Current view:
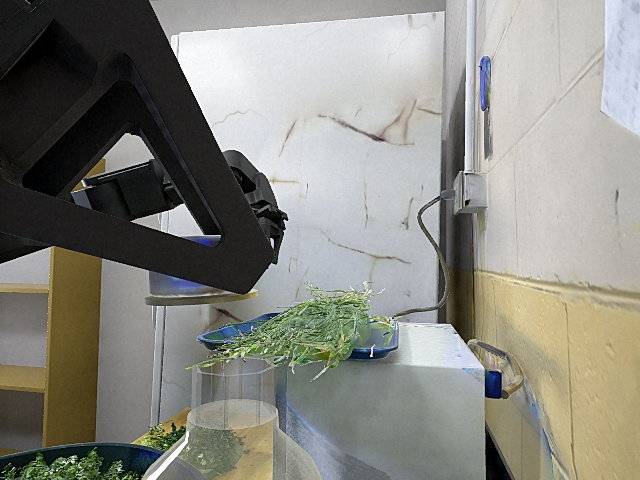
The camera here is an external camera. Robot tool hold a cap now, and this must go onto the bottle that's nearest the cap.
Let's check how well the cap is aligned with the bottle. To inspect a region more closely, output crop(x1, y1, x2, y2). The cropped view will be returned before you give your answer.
crop(0, 200, 280, 480)
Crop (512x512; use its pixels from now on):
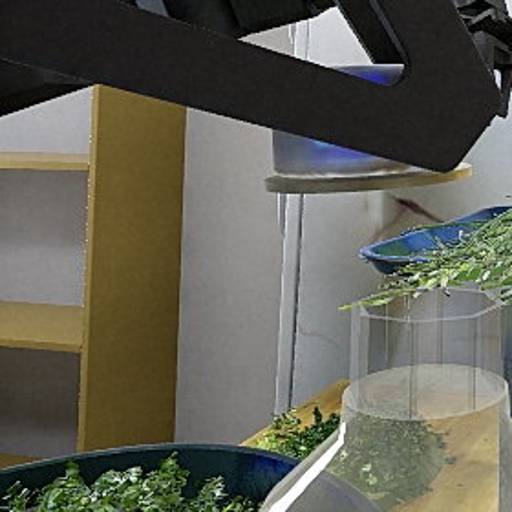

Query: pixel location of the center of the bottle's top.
[428, 302]

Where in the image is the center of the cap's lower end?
[371, 180]

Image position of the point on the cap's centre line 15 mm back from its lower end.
[367, 89]

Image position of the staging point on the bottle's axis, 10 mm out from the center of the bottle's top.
[430, 242]

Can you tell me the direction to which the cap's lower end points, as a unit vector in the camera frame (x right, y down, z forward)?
[0.05, 1.00, -0.03]

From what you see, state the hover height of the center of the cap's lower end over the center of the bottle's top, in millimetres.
20.5 mm

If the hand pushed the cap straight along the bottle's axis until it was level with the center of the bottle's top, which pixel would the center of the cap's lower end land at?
[368, 307]

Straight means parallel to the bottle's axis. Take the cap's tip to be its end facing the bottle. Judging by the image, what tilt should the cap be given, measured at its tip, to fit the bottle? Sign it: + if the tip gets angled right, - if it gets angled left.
-4°

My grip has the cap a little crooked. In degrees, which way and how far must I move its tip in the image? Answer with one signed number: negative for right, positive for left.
4°
